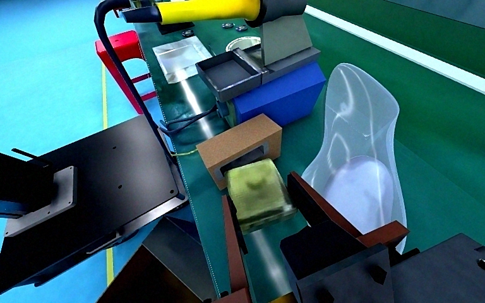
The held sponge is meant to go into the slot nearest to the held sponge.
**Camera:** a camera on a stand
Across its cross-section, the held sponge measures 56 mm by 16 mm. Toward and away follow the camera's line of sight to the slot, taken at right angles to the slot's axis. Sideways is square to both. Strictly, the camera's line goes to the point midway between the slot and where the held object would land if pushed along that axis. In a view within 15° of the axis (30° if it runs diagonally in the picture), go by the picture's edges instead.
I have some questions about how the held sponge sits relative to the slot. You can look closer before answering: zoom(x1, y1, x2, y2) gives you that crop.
zoom(210, 150, 330, 270)
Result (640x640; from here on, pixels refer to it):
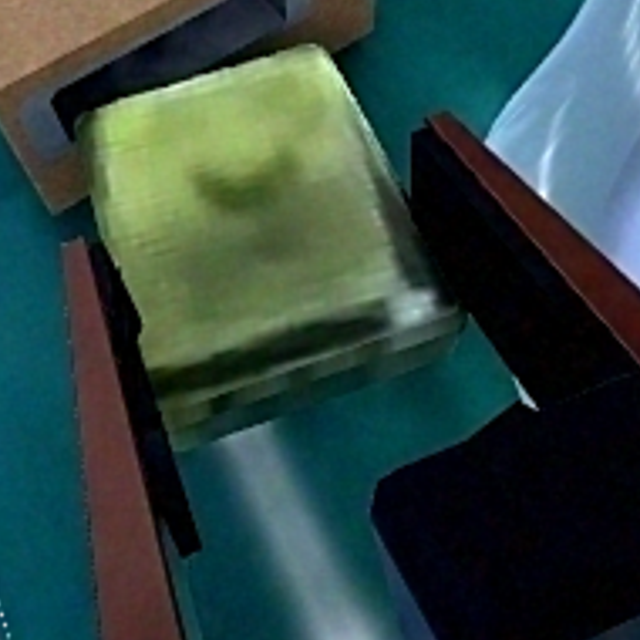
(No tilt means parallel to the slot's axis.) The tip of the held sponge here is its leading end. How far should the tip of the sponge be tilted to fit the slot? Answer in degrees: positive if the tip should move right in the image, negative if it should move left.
-13°
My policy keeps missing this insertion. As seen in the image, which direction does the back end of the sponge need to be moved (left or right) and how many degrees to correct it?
Right, 13 degrees
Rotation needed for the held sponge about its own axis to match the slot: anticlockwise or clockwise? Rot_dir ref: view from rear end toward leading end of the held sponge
anticlockwise
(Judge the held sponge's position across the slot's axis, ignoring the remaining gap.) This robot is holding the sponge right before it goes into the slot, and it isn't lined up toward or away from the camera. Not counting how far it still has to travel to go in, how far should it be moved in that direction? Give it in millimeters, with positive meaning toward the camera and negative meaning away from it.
+2 mm
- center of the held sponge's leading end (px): x=200, y=93
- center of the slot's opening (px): x=176, y=56
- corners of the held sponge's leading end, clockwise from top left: x=74, y=108, x=316, y=36, x=313, y=79, x=87, y=148
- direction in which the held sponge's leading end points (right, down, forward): [-0.28, -0.69, 0.67]
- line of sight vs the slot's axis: 54°
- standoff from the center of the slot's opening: 10 mm
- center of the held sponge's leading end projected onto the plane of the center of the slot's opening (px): x=177, y=62
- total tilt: 13°
